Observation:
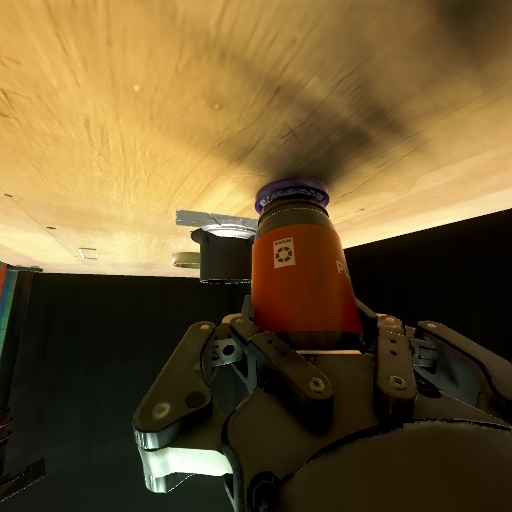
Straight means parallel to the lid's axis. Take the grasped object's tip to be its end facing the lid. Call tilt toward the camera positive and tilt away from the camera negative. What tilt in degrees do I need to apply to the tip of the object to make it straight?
+17°

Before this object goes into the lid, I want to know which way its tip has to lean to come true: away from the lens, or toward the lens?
Toward the lens

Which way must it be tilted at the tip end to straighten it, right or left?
right

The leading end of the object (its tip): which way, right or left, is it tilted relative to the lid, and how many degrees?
Left, 2°
